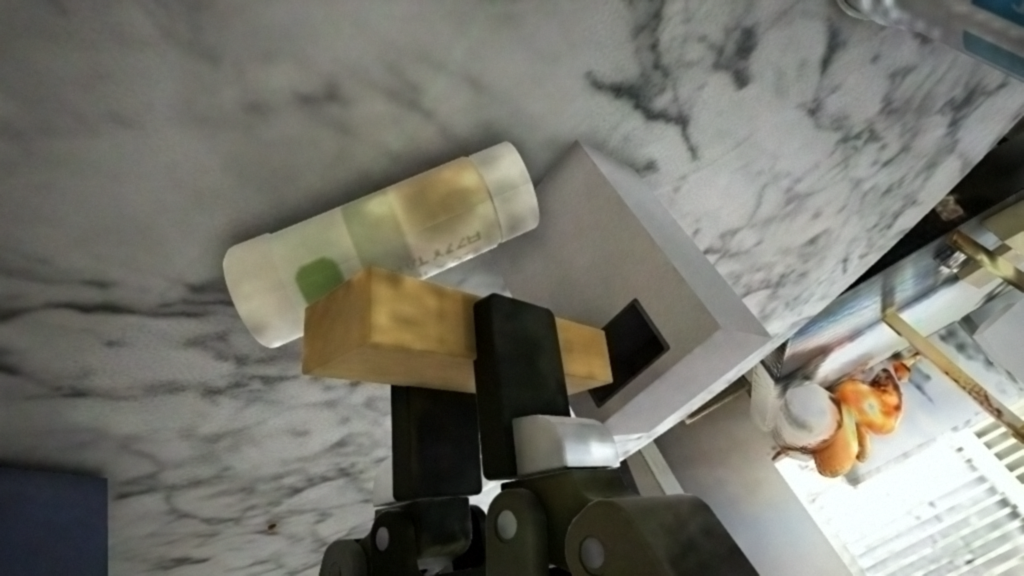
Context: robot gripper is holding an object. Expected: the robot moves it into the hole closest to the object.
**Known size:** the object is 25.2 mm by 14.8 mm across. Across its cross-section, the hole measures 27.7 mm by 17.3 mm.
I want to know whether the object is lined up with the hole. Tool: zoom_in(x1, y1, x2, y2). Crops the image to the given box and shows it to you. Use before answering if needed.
zoom_in(240, 76, 740, 576)
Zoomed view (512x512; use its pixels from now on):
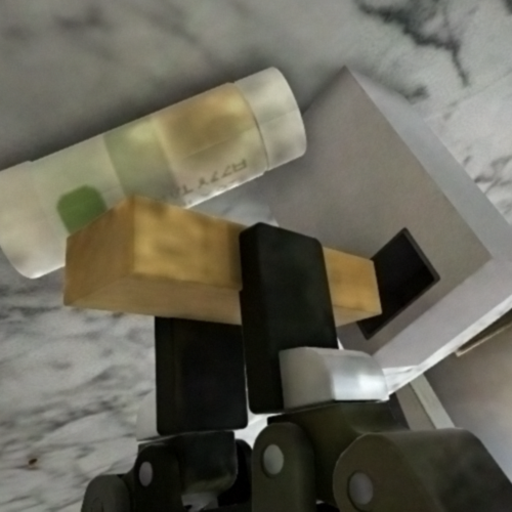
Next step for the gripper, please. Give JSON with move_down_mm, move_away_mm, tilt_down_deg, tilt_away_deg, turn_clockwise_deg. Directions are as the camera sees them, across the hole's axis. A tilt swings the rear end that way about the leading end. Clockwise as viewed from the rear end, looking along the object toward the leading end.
{"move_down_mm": -4.9, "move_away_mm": -2.9, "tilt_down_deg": 5, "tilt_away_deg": 0, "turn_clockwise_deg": -21}
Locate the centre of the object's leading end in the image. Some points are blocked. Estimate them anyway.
(341, 298)
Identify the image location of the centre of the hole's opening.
(385, 284)
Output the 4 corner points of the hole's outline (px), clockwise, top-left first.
(342, 288), (403, 232), (435, 279), (368, 335)
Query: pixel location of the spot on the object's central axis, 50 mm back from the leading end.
(198, 271)
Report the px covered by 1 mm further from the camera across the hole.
2.9
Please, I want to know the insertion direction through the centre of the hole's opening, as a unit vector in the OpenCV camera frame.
[0.70, 0.14, 0.70]
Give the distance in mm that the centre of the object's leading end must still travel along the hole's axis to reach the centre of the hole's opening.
16.8 mm
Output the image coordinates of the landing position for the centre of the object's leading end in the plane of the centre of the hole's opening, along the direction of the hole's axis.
(376, 300)
